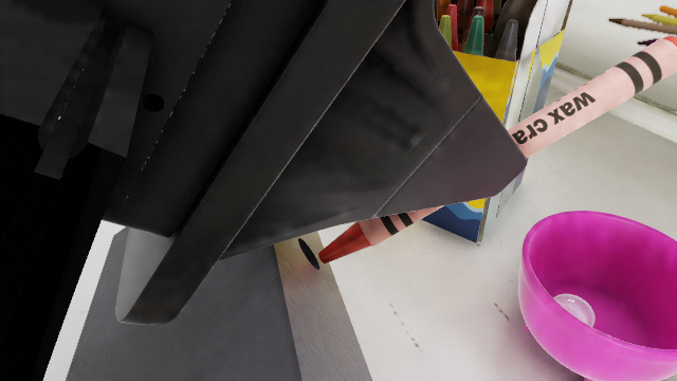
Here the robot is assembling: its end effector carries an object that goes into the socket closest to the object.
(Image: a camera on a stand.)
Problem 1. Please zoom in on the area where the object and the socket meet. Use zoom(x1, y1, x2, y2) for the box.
zoom(280, 160, 410, 290)
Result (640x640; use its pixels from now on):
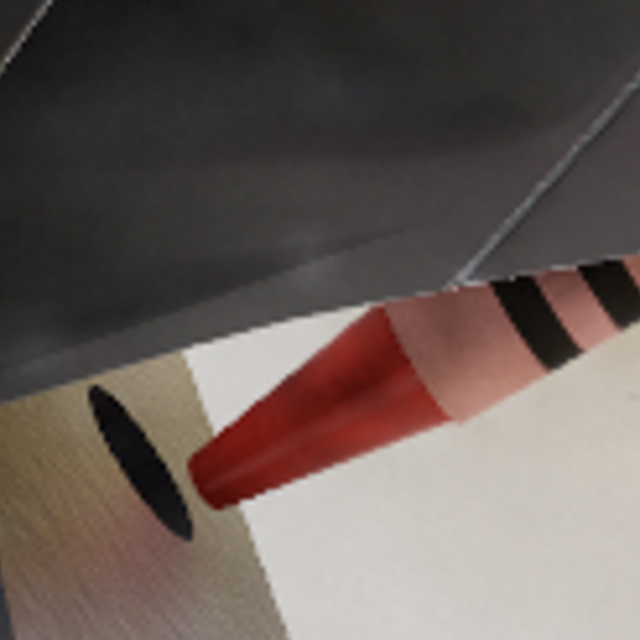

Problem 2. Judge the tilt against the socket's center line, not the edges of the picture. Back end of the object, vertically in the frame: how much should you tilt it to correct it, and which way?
3°, up

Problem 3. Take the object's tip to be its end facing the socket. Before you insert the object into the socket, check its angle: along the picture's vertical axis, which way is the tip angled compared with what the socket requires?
Up

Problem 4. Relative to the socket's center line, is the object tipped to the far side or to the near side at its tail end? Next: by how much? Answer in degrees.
near side, 5 degrees

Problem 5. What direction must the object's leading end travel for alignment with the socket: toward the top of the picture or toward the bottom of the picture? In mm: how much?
up, 2.7 mm

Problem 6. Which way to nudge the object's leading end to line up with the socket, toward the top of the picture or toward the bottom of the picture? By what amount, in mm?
up, 2.7 mm

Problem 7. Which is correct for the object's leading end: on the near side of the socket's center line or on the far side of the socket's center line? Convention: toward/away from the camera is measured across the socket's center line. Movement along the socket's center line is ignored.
far side

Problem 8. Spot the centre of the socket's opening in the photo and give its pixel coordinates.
x=141, y=462

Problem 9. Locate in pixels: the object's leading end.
x=200, y=486

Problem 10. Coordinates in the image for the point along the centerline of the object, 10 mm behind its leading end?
x=366, y=388

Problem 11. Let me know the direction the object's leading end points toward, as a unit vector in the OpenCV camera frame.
[-0.84, 0.52, 0.16]

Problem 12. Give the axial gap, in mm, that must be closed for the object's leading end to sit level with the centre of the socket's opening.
1.3 mm

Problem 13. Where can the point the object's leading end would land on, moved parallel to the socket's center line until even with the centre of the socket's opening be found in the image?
x=180, y=500

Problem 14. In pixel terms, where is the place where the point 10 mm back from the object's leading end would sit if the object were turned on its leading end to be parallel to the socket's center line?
x=363, y=378
